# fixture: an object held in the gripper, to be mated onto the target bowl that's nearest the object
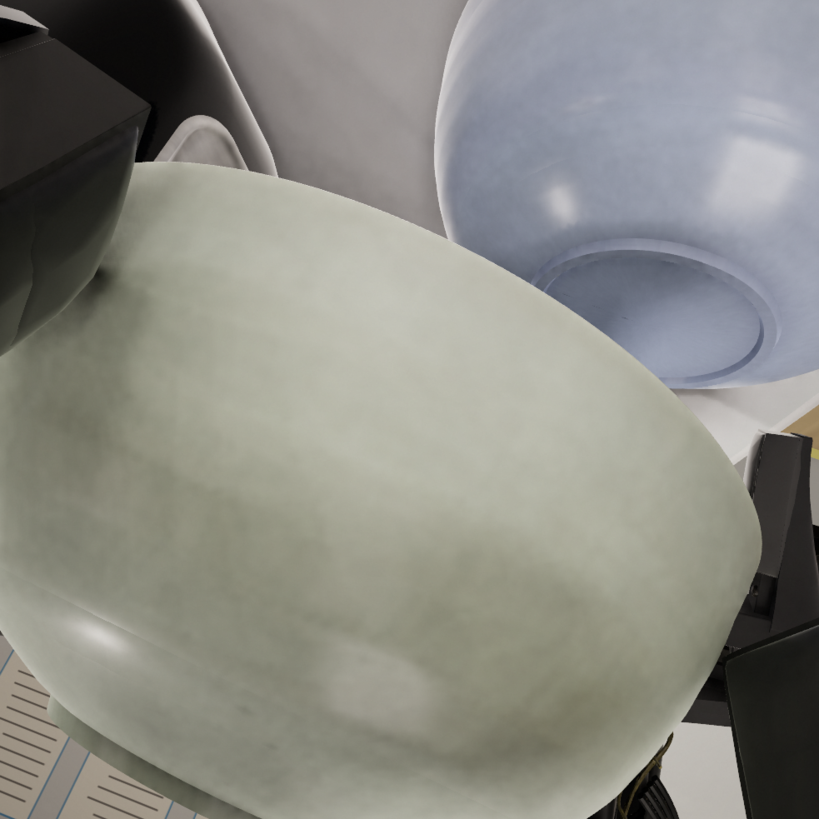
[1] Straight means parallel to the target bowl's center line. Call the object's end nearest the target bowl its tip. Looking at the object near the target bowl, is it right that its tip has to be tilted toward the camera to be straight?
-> Yes
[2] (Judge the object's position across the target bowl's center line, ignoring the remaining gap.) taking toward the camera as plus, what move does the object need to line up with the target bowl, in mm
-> -10.6 mm
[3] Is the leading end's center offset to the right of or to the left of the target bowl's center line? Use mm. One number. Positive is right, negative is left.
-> -44.3
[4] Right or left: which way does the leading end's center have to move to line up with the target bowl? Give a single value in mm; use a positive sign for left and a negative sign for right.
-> -44.3
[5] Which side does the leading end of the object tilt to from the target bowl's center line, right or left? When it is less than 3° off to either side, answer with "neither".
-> Right
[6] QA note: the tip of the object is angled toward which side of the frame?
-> Right
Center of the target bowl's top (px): [643, 328]
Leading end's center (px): [377, 456]
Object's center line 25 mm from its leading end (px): [314, 578]
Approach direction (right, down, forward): [0.32, -0.86, 0.39]
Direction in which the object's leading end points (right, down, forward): [0.40, -0.80, 0.45]
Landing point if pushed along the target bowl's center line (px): [457, 248]
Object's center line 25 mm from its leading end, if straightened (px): [326, 585]
